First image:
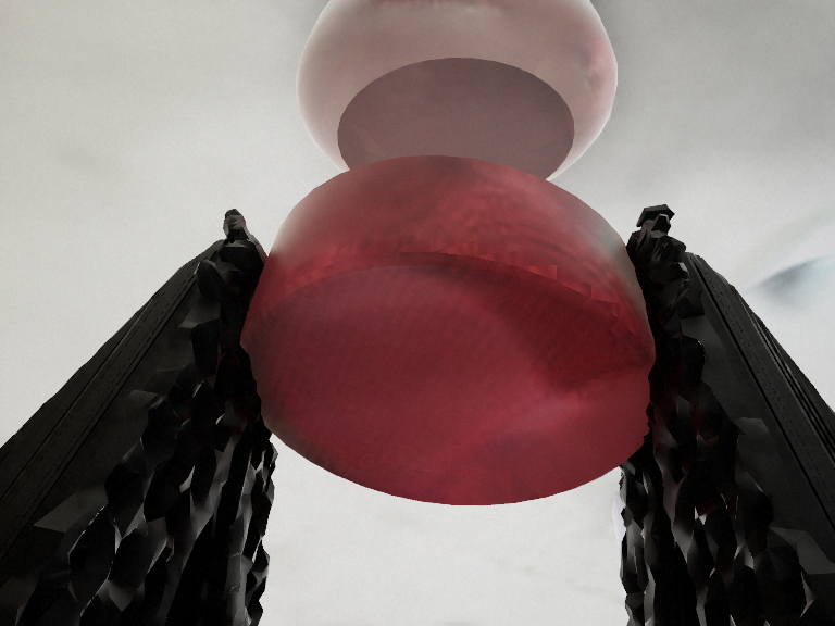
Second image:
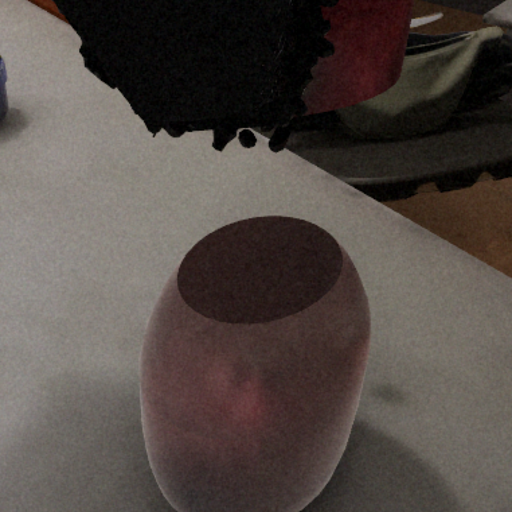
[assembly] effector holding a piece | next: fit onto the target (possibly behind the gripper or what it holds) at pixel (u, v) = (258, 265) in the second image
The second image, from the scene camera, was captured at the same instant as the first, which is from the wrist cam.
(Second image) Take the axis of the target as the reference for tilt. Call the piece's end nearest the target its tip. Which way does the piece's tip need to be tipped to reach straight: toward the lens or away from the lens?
Away from the lens, by 3°.
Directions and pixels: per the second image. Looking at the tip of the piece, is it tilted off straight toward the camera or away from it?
Toward
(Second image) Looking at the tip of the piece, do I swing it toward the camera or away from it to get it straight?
Away
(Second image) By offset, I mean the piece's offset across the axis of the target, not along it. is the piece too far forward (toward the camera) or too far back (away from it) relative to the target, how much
too far back, 0.7 mm
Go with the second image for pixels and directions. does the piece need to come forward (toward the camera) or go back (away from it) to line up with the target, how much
forward, 0.7 mm
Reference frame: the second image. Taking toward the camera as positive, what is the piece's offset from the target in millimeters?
-0.7 mm
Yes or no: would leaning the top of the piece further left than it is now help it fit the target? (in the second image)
yes
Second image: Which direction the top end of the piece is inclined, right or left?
It is inclined to the right.
